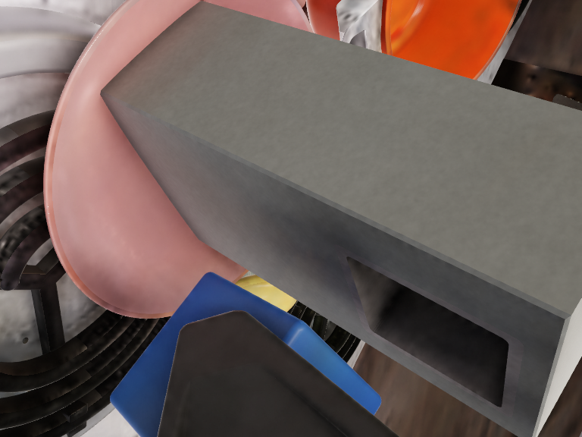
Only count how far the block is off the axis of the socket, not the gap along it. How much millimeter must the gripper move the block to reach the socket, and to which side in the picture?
20 mm to the right

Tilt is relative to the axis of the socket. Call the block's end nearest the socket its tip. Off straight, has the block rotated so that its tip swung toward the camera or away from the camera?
Toward the camera

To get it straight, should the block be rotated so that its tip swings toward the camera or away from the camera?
Away from the camera

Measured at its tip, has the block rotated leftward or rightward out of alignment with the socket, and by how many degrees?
Leftward, 2.1°

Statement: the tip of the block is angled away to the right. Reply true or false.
false

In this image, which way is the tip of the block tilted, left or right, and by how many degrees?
Left, 2.1 degrees

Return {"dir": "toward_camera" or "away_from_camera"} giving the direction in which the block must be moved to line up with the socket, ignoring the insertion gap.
{"dir": "away_from_camera"}

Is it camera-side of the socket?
Yes.

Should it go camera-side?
No.
